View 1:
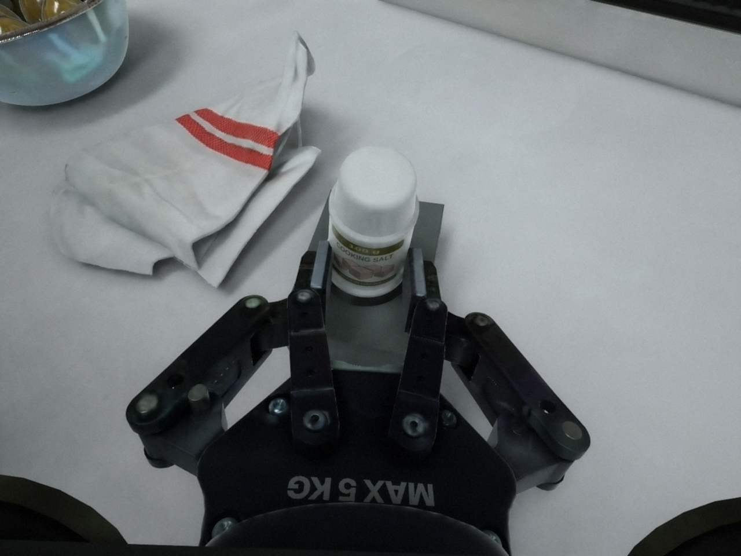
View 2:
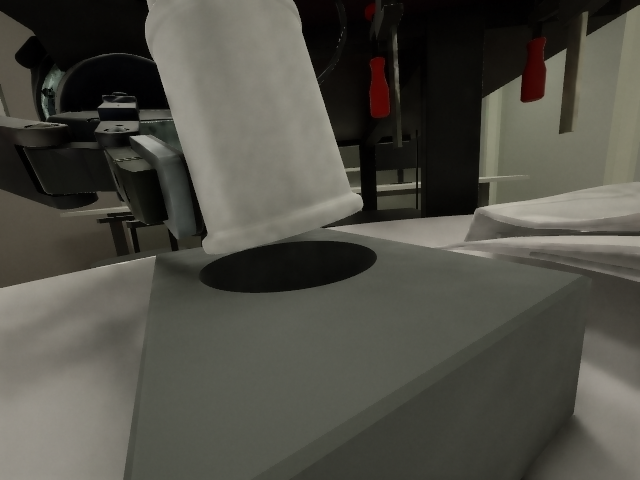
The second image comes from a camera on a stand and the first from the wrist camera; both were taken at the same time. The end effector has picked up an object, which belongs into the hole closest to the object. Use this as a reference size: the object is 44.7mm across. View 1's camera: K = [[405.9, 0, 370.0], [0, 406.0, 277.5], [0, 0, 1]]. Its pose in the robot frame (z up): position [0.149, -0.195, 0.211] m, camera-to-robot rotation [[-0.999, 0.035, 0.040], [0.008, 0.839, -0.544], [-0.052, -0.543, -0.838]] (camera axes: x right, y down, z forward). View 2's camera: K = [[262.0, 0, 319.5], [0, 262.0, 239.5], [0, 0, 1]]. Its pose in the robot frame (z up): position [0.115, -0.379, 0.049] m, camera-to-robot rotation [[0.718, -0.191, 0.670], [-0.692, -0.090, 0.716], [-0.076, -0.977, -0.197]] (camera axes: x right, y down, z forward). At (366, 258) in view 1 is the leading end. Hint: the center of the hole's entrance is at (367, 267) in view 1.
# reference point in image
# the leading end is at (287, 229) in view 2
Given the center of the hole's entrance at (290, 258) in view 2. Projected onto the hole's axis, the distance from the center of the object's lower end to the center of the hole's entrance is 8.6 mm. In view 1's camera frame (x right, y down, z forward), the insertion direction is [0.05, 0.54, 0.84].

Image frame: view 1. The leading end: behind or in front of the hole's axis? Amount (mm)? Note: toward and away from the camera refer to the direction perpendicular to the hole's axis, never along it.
0 mm

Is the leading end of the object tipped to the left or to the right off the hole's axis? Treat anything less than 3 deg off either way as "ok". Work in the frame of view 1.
left

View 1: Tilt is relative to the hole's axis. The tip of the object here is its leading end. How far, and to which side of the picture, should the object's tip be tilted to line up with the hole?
6.4° to the right

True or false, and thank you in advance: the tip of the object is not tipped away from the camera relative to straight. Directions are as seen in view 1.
False

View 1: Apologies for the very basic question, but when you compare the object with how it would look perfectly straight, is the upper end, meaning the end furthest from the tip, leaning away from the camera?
No
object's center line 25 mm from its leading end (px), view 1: (369, 234)
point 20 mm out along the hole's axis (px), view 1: (365, 244)
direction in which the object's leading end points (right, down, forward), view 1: [-0.07, 0.41, 0.91]
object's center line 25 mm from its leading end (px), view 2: (260, 140)
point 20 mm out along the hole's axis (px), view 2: (283, 188)
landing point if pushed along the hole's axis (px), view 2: (290, 258)
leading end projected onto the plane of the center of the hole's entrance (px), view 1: (367, 267)

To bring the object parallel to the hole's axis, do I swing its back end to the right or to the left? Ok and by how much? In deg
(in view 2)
10.8 deg right
